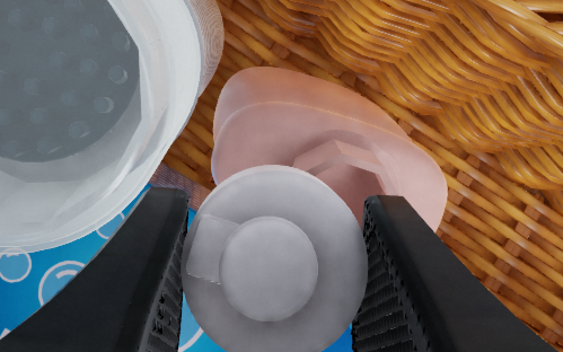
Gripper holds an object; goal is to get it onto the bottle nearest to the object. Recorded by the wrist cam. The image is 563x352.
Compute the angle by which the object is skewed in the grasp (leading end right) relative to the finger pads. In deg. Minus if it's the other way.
1
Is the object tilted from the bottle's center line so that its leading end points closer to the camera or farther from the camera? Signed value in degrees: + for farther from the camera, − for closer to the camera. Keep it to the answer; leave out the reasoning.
8
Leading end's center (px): (272, 249)
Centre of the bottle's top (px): (345, 213)
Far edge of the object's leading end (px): (294, 334)
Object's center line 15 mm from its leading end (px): (275, 268)
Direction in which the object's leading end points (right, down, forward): [-0.03, 0.14, 0.99]
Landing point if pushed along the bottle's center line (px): (269, 223)
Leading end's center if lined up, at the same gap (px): (357, 238)
